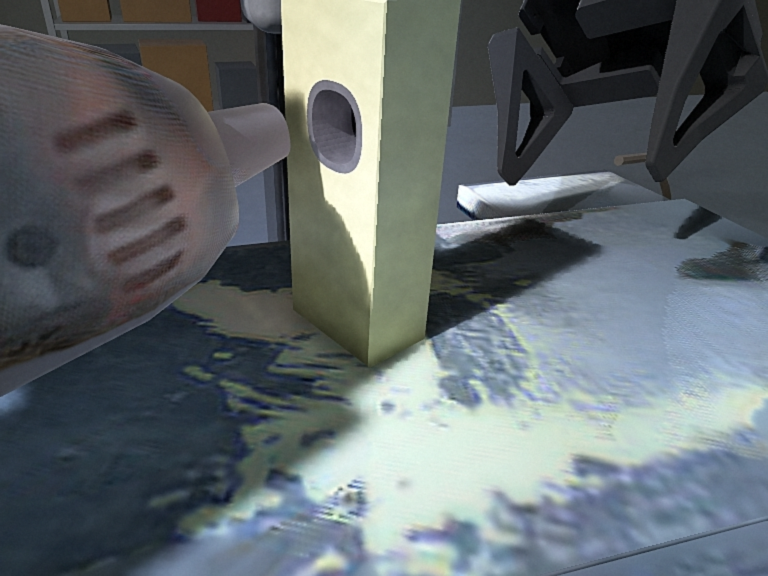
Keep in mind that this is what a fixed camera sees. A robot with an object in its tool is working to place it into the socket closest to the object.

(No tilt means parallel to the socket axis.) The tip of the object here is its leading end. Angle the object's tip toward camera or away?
toward
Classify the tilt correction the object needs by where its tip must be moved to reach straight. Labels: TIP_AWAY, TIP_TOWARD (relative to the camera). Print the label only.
TIP_TOWARD
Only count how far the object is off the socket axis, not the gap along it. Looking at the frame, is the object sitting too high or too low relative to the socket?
Too high
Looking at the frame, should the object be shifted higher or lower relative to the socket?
Lower
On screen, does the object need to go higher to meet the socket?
No
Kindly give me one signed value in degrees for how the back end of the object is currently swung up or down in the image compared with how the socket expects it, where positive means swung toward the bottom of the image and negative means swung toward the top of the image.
+8°
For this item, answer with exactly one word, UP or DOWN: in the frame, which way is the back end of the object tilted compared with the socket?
DOWN
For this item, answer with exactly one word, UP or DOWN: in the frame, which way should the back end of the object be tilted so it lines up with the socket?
UP
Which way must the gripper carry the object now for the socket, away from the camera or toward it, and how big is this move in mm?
Toward the camera, 15.4 mm.
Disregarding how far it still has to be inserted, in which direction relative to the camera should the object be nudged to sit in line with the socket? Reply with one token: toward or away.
toward
